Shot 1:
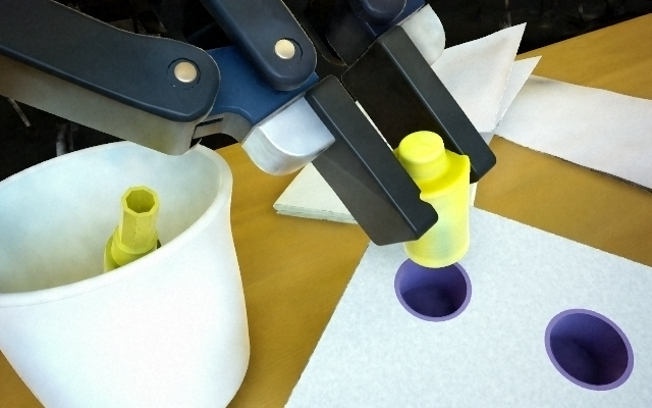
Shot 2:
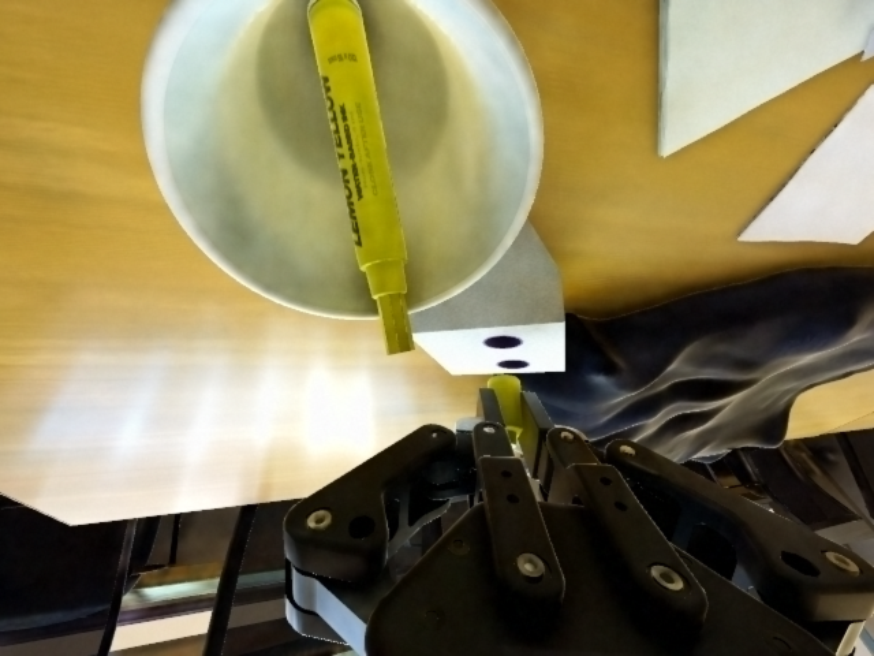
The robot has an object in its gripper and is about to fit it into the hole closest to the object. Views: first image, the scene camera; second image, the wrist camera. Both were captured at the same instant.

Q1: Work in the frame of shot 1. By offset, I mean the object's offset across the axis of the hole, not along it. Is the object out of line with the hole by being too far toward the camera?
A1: No
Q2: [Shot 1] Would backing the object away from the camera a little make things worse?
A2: Yes
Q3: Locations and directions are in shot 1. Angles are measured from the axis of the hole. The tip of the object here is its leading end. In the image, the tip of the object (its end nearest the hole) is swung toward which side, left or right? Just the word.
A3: right
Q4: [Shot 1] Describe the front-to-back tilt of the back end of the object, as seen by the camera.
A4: Leaning away from the camera
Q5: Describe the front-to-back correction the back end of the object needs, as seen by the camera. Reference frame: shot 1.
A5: Leaning toward the camera
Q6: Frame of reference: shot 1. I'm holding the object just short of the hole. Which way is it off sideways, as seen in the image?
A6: Left.
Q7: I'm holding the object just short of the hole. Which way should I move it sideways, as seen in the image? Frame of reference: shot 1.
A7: Right.
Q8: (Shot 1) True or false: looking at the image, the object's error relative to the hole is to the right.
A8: False
